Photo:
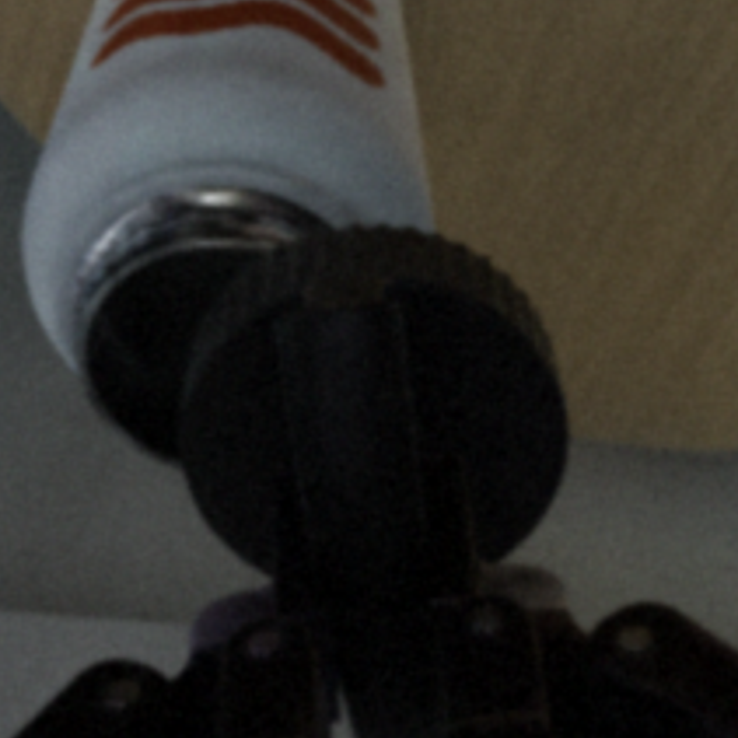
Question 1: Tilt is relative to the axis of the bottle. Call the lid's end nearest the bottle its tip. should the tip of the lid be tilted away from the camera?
no
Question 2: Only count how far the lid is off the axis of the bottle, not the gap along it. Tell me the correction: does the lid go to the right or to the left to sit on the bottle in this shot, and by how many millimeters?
To the left, 28.6 millimeters
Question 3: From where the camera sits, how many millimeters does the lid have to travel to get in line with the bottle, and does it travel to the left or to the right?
28.6 mm, to the left
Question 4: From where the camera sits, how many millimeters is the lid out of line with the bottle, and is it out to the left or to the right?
28.6 mm, to the right
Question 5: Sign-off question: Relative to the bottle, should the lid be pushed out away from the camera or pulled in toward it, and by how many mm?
Out away from the camera, 5.8 mm
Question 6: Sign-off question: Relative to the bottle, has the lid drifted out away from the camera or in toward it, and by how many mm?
In toward the camera, 5.8 mm
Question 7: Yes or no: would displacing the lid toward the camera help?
No
